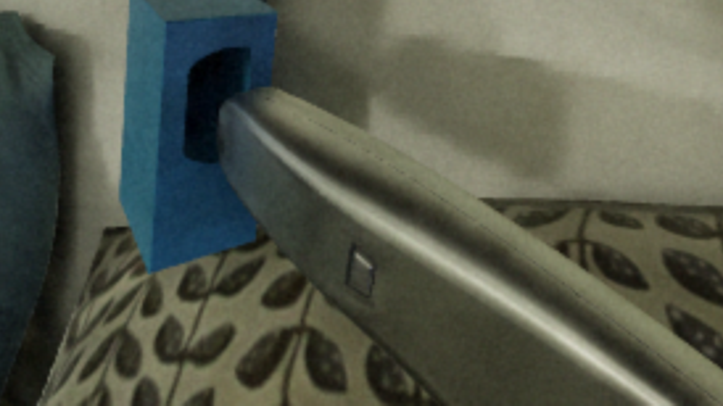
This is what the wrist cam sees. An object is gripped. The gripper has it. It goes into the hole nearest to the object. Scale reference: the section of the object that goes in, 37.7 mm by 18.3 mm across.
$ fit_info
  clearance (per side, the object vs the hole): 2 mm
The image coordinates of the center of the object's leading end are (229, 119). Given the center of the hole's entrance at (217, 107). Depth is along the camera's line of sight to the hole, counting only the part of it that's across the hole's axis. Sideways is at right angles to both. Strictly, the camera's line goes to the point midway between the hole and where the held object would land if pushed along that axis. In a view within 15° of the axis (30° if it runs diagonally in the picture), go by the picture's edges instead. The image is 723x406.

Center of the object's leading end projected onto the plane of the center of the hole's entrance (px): (226, 115)
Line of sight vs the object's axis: 48 deg
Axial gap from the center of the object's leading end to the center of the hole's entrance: 2.4 mm
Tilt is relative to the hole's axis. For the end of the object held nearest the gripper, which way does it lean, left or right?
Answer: right
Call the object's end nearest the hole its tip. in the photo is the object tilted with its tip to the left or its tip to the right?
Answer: left
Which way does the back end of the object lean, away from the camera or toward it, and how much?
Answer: Away from the camera, 10 degrees.
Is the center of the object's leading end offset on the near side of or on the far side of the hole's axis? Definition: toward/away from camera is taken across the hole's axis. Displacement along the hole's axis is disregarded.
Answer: Far side
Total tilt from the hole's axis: 12 deg
